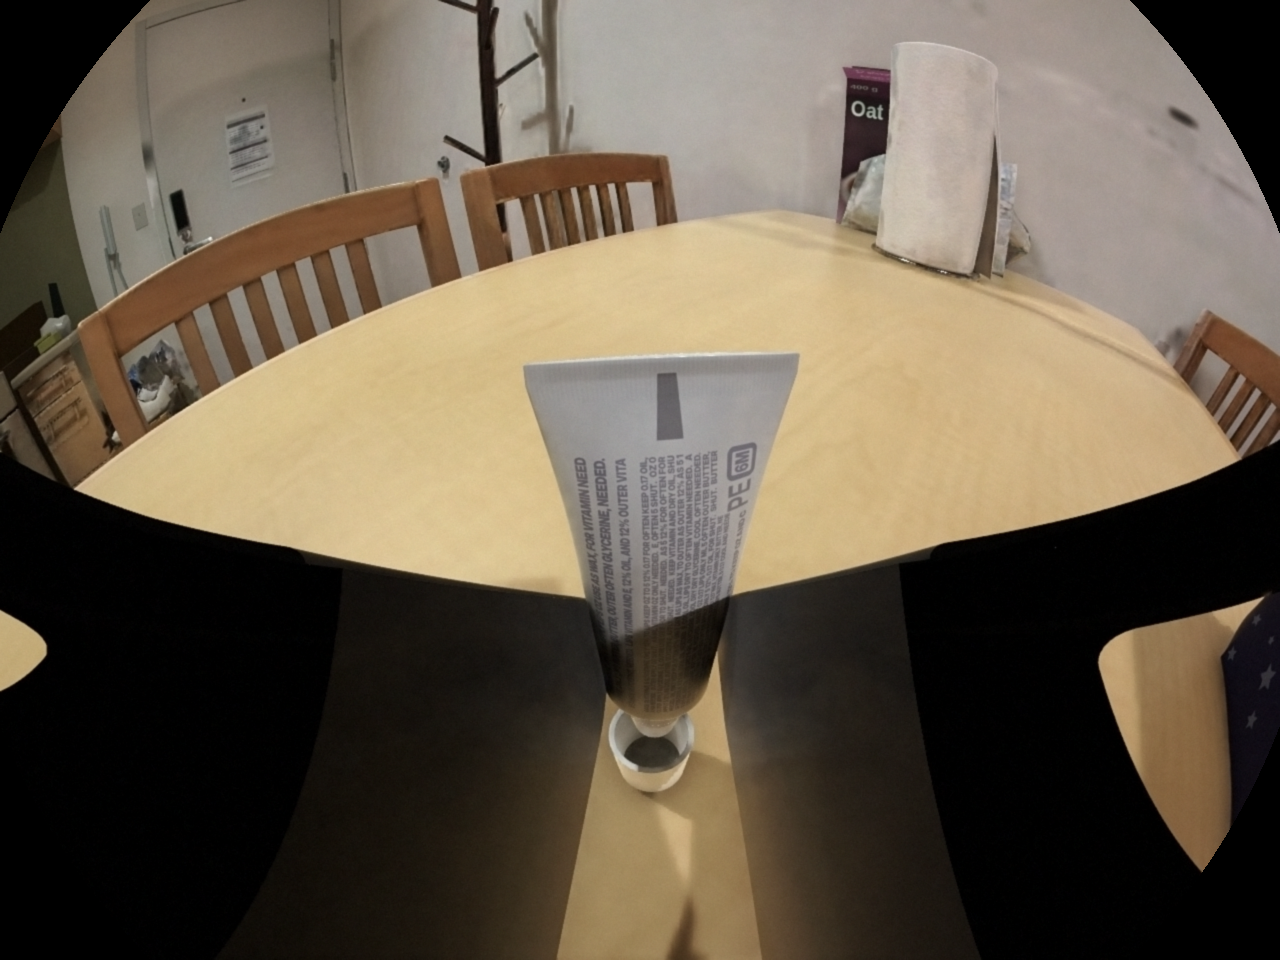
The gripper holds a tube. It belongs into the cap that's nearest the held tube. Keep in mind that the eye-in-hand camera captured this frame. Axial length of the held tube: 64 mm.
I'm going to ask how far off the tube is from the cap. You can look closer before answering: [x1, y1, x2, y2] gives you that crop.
[570, 630, 770, 830]
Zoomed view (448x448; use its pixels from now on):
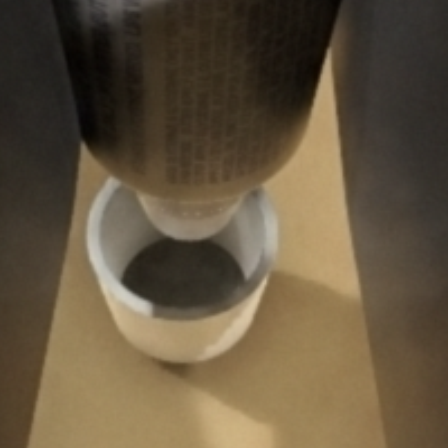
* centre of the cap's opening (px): x=182, y=232
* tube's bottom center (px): x=189, y=205
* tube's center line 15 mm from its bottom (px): x=194, y=108
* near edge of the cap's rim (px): x=180, y=308
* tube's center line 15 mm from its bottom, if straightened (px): x=191, y=126
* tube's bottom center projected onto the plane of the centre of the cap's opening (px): x=189, y=210
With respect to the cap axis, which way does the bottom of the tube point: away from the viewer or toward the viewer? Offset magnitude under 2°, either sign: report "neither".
toward
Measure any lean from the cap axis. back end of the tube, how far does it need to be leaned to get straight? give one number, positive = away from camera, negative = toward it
-5°
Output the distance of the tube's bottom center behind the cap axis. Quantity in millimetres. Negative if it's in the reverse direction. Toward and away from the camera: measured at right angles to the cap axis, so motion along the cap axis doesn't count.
2
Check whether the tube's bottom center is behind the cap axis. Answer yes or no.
yes
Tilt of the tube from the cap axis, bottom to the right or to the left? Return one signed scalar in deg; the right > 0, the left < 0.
-1
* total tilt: 5°
